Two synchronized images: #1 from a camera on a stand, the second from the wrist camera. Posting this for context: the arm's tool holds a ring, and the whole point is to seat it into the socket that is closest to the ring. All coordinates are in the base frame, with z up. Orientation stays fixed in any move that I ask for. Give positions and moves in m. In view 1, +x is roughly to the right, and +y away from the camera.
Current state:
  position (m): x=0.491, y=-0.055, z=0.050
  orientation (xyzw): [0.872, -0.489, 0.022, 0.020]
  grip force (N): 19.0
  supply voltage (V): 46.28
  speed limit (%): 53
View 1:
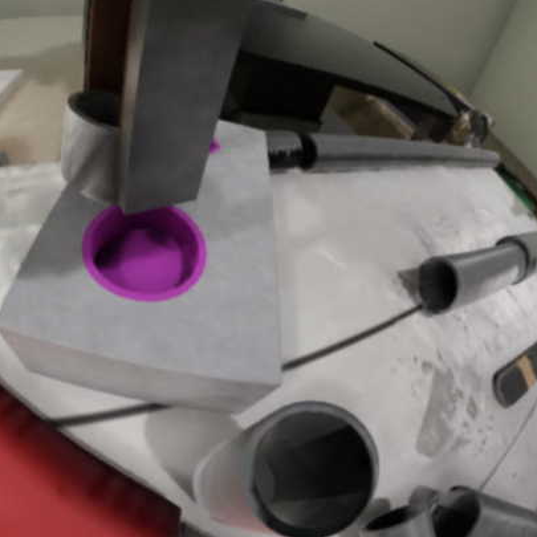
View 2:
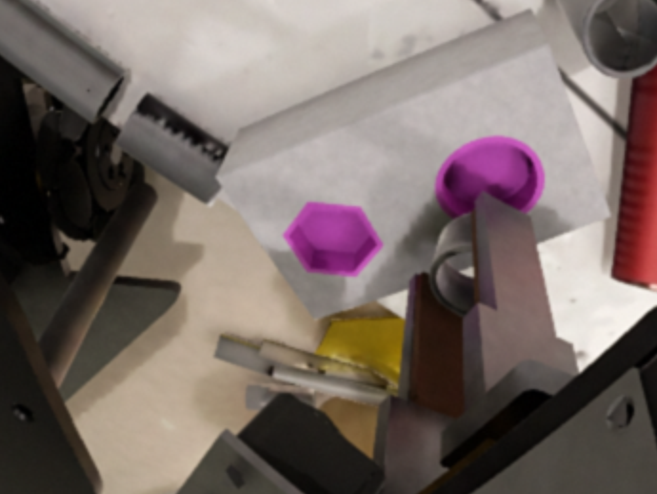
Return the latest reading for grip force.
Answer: 19.0 N
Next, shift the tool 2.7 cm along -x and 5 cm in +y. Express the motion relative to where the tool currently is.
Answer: x=-0.027, y=0.050, z=0.000
